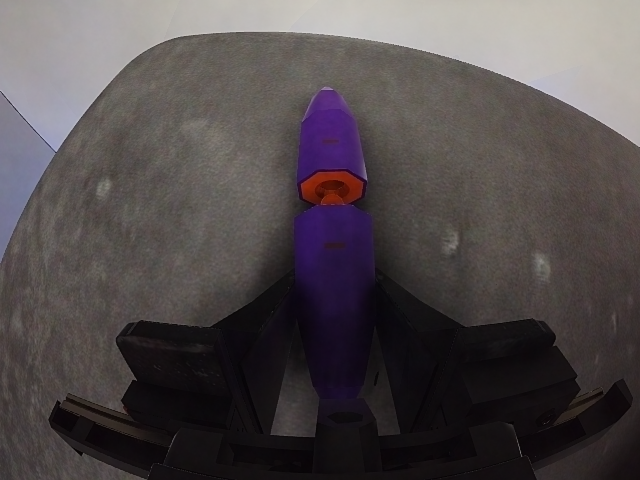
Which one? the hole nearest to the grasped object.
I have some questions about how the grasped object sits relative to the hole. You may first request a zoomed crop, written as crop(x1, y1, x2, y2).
crop(290, 150, 420, 280)
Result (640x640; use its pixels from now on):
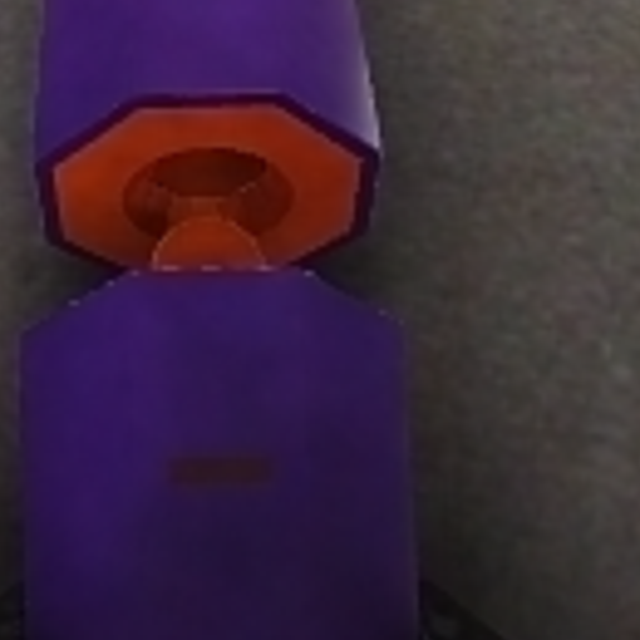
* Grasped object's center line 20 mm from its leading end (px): (213, 410)
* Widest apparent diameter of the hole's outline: 164 px
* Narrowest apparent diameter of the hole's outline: 92 px
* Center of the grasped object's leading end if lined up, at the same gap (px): (209, 234)
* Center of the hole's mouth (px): (207, 198)
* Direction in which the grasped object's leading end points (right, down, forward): [-0.02, -0.91, 0.41]
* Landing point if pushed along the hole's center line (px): (203, 189)
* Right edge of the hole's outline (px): (291, 195)
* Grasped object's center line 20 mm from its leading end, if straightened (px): (213, 410)
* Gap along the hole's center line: 4.4 mm
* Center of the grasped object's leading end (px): (205, 226)
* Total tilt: 0°
